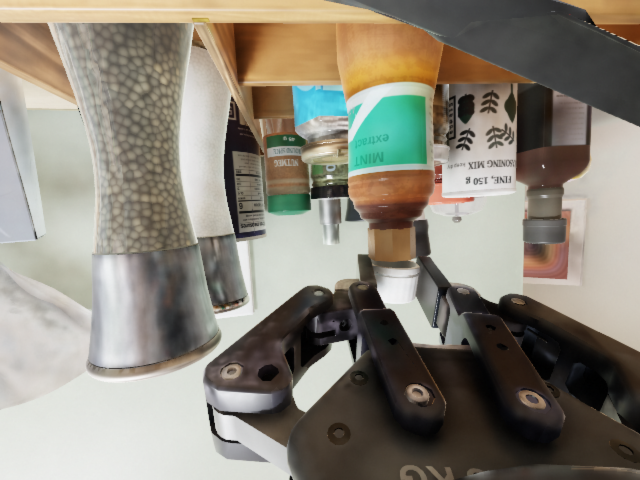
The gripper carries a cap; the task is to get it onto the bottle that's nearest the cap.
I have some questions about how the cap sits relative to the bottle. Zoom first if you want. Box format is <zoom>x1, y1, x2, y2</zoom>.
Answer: <zoom>350, 220, 450, 320</zoom>
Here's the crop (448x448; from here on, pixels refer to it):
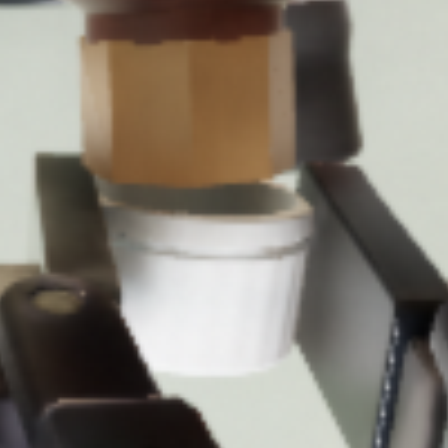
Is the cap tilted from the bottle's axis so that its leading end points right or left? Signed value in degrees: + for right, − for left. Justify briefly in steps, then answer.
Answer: Leading end at (189, 190)
10 mm back along its center line: (183, 268)
If it were straight, that would be at (191, 269)
The difference has a component of 8.0 px left
At about 8.18 px/mm, that's 8.0 / 8.18 = 1.0 mm
Its back end leans asin(1.0 / 10) = 6° that way, so its leading end points right
Final answer: +6
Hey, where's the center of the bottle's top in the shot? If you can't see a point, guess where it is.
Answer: (187, 168)
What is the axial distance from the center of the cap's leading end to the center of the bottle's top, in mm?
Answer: 3.8
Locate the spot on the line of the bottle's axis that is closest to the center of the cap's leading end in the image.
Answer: (188, 199)
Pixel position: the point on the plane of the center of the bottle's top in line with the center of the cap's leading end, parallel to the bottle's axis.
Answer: (188, 160)
